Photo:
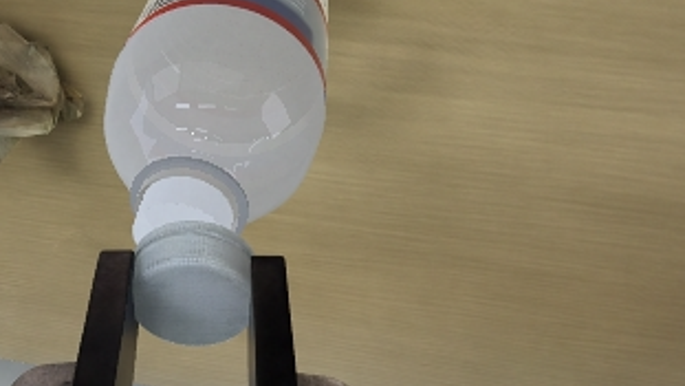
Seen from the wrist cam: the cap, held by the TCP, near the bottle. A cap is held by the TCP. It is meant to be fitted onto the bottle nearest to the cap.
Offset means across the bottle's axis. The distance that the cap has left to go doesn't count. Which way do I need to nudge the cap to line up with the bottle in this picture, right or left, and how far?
Left, 4.7 mm
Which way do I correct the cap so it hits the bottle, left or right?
left
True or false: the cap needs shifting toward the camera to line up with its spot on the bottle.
True
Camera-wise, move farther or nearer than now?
Nearer
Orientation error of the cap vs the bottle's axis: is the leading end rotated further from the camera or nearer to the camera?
Further
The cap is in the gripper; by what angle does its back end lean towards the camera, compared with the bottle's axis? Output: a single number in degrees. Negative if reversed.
2
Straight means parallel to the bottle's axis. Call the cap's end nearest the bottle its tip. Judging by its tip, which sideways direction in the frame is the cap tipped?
Left
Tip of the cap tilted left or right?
Left
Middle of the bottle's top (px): x=179, y=239
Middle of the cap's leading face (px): x=194, y=266
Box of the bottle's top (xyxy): [132, 203, 227, 273]
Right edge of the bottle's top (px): x=227, y=252
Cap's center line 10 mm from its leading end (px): x=192, y=302
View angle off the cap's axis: 47°
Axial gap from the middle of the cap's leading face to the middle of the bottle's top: 4.8 mm
